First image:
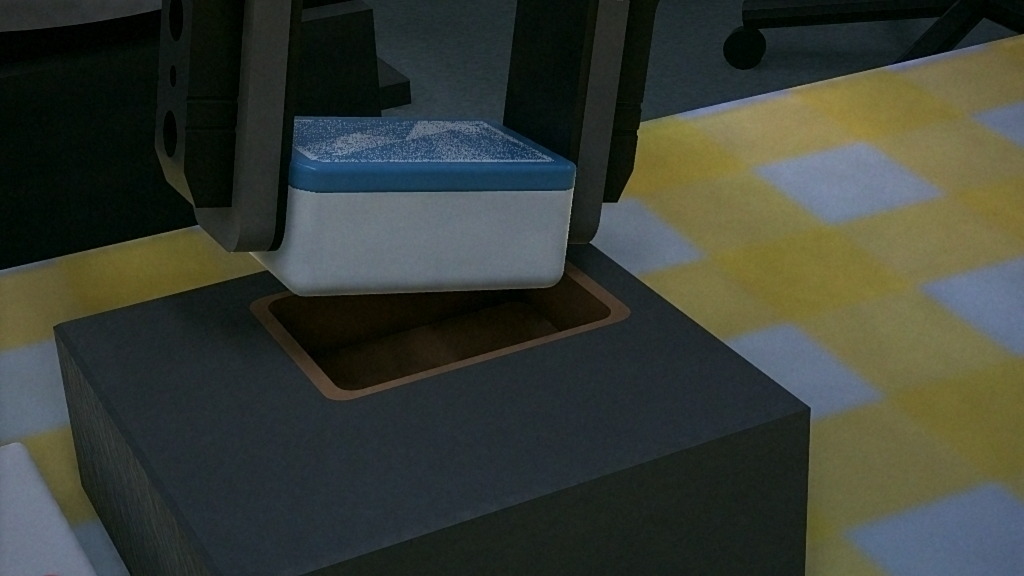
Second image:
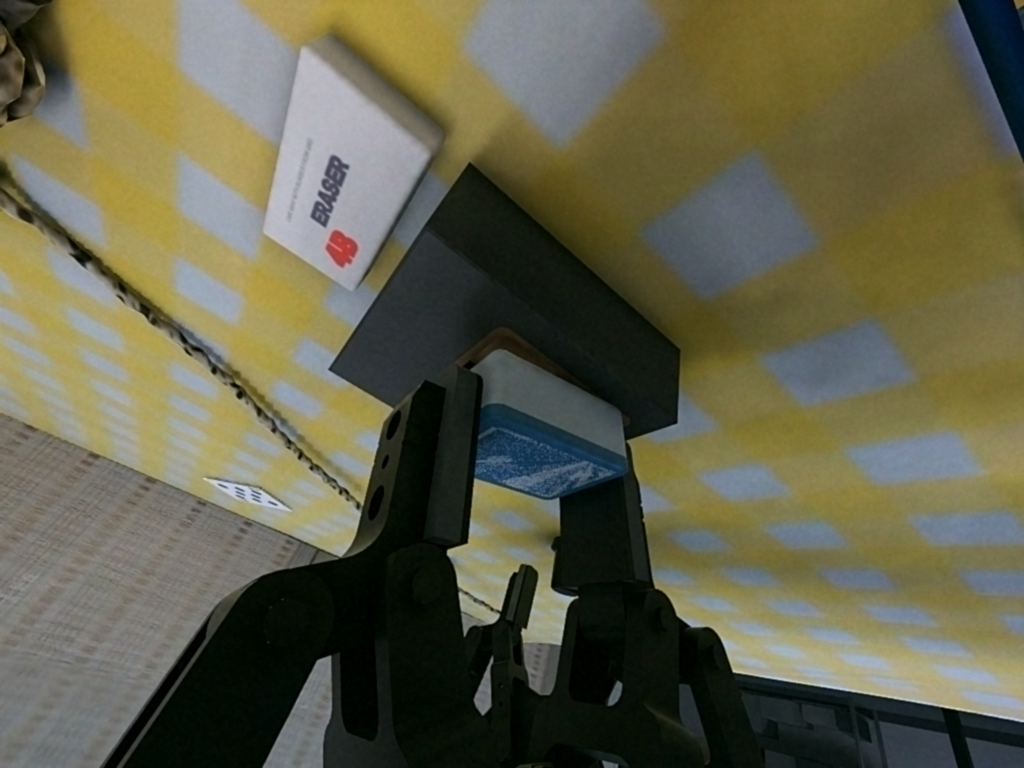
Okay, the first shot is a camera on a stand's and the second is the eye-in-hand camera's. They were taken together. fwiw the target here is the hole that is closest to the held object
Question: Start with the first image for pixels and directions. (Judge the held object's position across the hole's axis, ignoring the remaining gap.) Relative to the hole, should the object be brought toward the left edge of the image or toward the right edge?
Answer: It should be brought toward the right edge.
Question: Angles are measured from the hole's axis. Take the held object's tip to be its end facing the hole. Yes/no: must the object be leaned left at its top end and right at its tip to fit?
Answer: yes
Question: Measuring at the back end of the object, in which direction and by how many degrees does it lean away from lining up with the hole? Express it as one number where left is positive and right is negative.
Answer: -10°
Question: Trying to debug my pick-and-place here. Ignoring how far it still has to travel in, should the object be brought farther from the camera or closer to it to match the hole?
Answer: Closer
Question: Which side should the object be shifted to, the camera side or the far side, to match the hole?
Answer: The camera side, 3.5 mm.
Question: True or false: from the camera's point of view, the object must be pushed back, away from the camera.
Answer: False
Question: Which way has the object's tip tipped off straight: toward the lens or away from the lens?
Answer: Toward the lens, by 10°.
